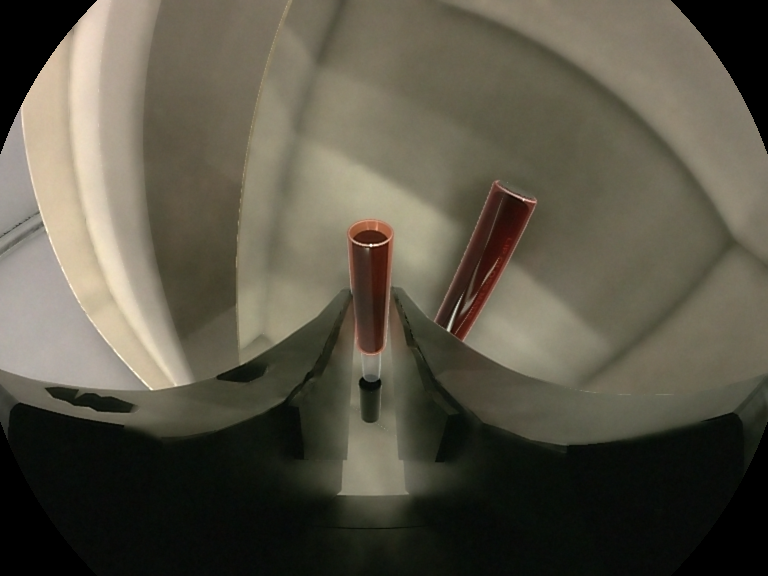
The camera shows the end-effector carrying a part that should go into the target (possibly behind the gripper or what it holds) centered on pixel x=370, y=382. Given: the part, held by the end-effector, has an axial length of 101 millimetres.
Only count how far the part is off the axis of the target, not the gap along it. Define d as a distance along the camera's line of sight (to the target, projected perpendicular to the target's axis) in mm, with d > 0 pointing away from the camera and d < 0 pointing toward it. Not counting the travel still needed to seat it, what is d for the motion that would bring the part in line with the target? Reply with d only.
-4
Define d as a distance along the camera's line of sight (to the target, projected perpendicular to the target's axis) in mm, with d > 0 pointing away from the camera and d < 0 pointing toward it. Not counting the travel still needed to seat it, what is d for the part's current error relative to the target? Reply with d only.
4
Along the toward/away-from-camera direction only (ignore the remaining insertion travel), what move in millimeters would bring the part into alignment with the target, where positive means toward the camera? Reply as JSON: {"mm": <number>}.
{"mm": 4}
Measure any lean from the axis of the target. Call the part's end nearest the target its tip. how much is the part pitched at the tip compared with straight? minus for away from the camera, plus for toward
-13°
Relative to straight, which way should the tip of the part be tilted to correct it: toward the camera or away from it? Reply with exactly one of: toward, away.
toward
